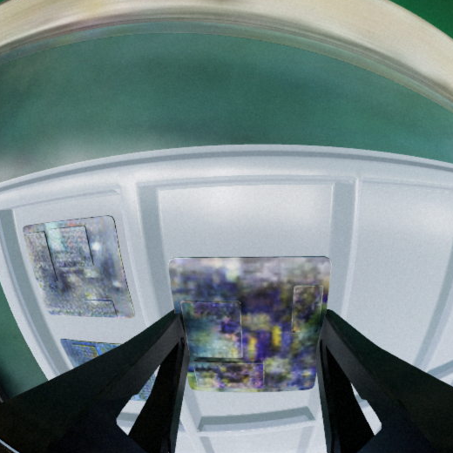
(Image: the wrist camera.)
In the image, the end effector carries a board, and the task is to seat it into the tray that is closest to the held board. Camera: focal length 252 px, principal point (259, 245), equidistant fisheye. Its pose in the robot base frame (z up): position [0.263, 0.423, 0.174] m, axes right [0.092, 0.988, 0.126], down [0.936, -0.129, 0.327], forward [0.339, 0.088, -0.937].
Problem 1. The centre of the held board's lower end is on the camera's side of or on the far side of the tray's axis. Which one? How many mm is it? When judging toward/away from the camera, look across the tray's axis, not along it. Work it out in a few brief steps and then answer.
Leading end at (250, 336), tray at (254, 351)
Gap along the axis ≈ 20.7 mm
Pushed straight in, it lands at (246, 307)
Its miss has a component of 43.9 px towards the camera
Scale that way ≈ 1.56 px/mm
Offset = 43.9 / 1.56 = 28.1 mm
=> Camera's side, 28.1 mm

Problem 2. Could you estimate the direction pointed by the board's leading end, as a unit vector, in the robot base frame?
[0.07, 0.09, -0.99]

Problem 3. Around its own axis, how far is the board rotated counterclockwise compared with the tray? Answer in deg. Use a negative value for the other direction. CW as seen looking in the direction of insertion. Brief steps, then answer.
Across its leading end, its midline runs from (179, 334) to (322, 333)
Matched to the tray, that would run from (179, 335) to (323, 332)
So it's rolled about 1° clockwise
=> -1

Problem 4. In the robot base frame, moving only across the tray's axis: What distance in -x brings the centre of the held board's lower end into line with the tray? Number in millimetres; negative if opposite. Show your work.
Move right ≈ 0.7 mm, along [-0.01, 1.00, 0.00]
Move away from the camera ≈ 28.1 mm, along [1.00, 0.01, 0.00]
x: 0.7 × -0.01 + 28.1 × 1.0 = 28.1 mm
=> -28.1

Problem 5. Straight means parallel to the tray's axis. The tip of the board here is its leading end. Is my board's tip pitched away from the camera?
Yes.

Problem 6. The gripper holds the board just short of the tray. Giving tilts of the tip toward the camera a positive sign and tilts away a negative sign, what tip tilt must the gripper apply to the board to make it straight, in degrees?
+4°

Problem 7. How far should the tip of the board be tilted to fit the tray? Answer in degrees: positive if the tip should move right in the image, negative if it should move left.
-5°

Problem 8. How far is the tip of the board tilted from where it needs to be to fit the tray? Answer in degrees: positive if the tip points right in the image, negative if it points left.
+5°

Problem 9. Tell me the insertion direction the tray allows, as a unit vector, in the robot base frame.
[0.00, 0.00, -1.00]

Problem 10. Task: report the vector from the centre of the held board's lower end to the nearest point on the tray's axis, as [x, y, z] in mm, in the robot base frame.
[28.1, 1.0, 0.0]
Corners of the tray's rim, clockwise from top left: (136, 185), (356, 178), (316, 420), (196, 432)
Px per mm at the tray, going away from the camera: 1.4
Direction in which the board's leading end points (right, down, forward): [-0.02, -0.27, 0.96]
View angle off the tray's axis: 43 degrees
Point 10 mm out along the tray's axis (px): (256, 364)
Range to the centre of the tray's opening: 13.5 cm
